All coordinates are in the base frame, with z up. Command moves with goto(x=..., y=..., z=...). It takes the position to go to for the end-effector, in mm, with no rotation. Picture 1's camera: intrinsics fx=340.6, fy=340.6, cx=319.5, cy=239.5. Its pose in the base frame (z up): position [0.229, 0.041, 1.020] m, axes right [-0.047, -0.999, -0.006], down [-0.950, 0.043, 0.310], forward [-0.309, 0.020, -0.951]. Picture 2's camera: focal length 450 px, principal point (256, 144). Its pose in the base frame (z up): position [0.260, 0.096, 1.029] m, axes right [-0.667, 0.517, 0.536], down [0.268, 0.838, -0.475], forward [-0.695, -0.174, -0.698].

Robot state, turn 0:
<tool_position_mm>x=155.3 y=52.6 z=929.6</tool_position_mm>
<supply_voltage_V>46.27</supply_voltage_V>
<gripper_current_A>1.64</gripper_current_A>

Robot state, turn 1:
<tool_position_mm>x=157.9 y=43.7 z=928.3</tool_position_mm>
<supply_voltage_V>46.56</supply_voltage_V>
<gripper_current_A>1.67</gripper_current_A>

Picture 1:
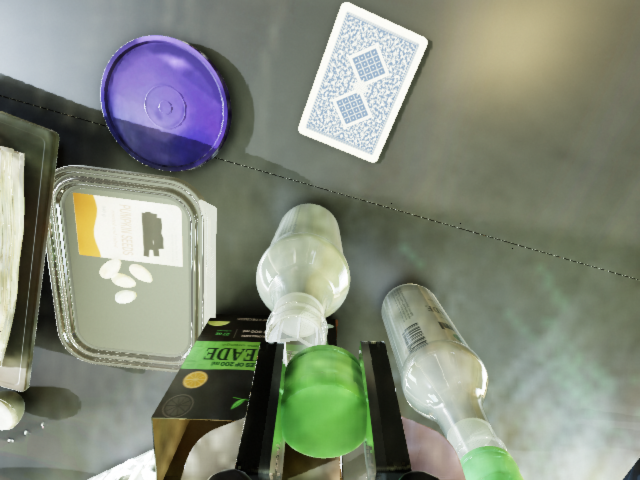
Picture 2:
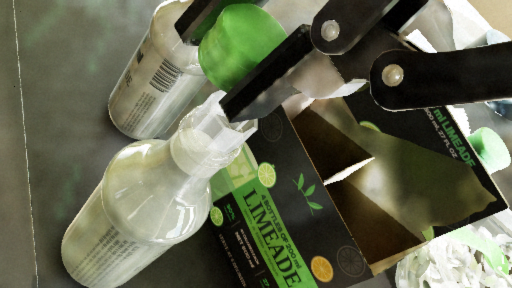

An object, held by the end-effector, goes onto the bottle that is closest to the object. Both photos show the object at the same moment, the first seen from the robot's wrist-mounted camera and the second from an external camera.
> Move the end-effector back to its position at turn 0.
goto(x=155.3, y=52.6, z=929.6)

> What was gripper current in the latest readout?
1.67 A
